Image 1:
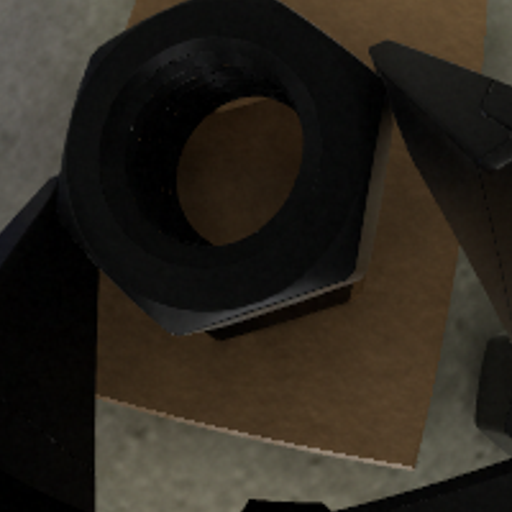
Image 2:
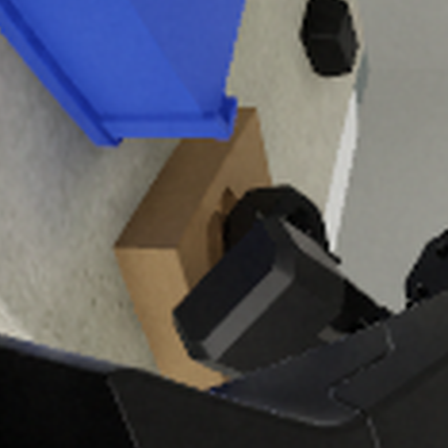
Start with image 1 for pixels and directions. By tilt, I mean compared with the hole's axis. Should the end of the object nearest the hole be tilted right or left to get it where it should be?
left

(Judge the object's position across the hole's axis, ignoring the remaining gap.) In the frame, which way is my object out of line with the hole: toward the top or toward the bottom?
top

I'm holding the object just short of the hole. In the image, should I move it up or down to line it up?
down

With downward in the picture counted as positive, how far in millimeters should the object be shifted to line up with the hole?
+1.1 mm

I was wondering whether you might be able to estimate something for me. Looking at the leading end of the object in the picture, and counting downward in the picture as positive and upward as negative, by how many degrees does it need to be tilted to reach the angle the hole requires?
+6°
